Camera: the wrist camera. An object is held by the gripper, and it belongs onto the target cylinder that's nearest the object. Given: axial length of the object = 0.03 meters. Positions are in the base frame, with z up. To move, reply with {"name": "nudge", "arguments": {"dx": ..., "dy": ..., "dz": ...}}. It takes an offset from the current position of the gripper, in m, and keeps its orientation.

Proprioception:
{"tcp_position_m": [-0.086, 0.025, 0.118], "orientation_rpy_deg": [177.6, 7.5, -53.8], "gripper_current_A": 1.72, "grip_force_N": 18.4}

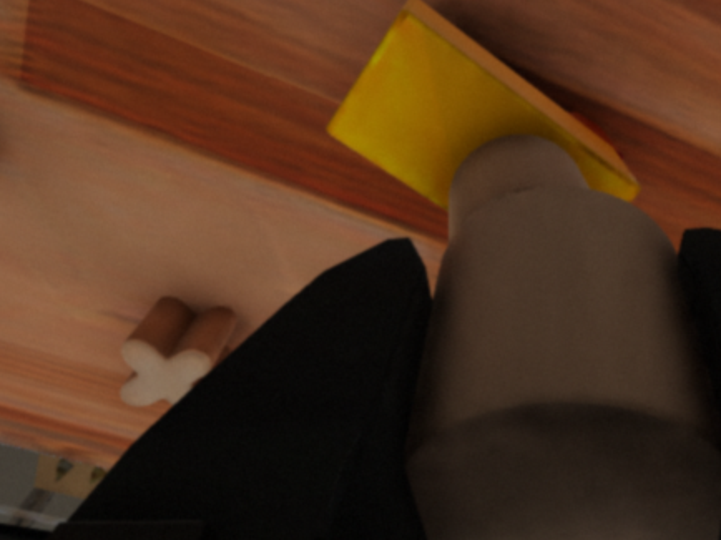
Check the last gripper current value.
1.72 A
